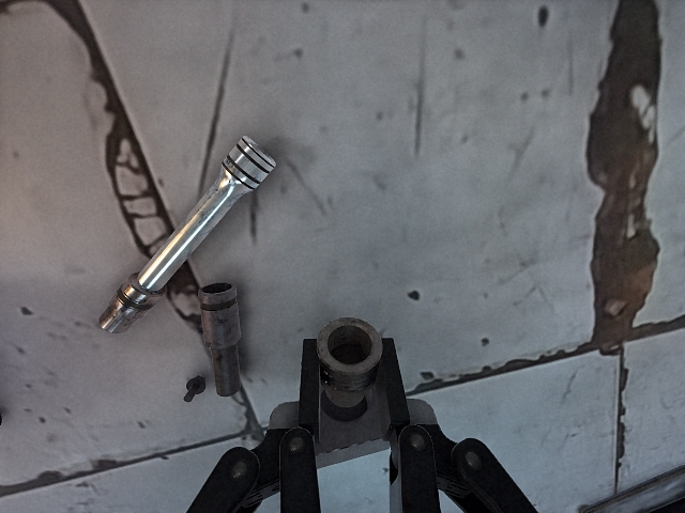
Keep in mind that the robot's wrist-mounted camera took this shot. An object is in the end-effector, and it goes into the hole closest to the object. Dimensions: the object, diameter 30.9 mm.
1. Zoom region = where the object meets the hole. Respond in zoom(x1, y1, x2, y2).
zoom(270, 310, 410, 450)
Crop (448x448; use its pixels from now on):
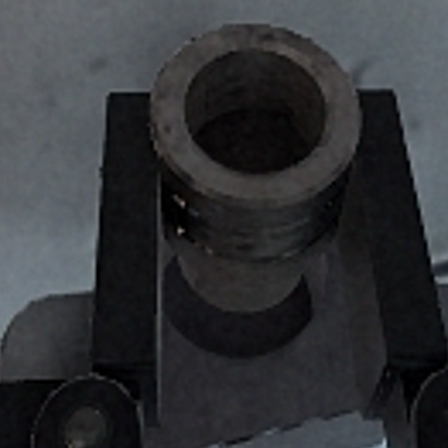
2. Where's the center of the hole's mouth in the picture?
(239, 259)
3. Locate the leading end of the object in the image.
(242, 245)
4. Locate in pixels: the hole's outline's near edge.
(228, 357)
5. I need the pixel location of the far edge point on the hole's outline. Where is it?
(248, 174)
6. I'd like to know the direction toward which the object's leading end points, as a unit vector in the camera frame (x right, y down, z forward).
[-0.04, 0.79, 0.62]
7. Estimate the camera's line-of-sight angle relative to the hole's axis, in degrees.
20
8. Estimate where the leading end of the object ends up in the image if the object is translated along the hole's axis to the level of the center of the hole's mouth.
(240, 258)
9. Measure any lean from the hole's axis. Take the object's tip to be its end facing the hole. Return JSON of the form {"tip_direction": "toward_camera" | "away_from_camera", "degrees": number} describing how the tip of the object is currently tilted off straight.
{"tip_direction": "toward_camera", "degrees": 5}
